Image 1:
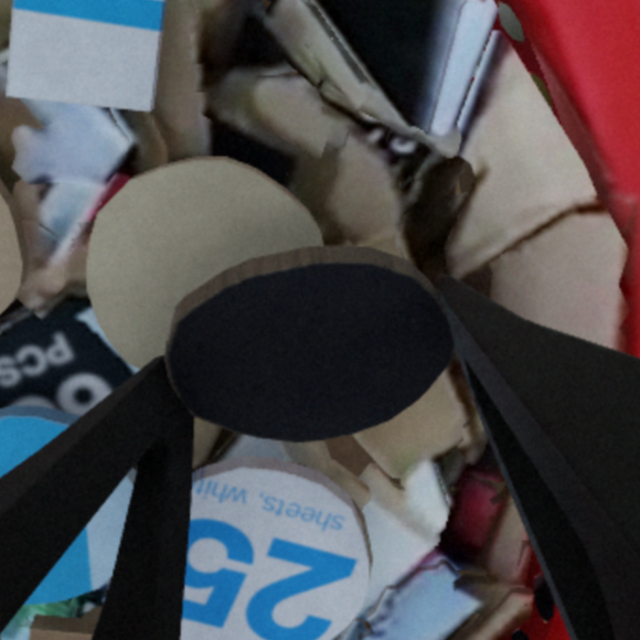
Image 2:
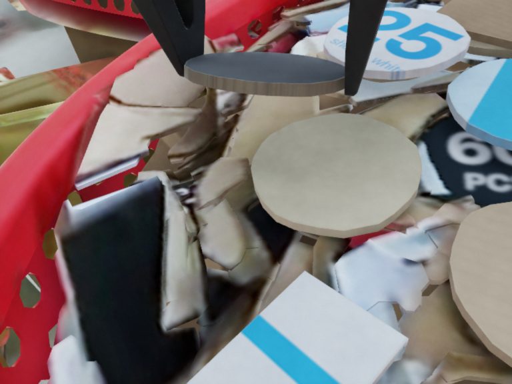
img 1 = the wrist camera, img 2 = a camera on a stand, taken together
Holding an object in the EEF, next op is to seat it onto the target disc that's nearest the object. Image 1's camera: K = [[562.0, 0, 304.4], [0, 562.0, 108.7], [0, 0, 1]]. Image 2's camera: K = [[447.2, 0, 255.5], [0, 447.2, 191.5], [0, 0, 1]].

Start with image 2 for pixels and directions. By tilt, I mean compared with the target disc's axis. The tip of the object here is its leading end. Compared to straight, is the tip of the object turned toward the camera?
Yes
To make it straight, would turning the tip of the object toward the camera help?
No
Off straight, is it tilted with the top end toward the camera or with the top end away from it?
Top away
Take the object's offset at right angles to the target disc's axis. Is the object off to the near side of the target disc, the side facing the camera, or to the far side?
far
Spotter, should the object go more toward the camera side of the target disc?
Yes
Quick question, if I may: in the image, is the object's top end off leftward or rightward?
It is off 9° rightward.
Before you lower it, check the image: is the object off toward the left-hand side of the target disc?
Yes
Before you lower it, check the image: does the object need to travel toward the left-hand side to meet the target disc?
No
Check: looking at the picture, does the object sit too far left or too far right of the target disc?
Too far left
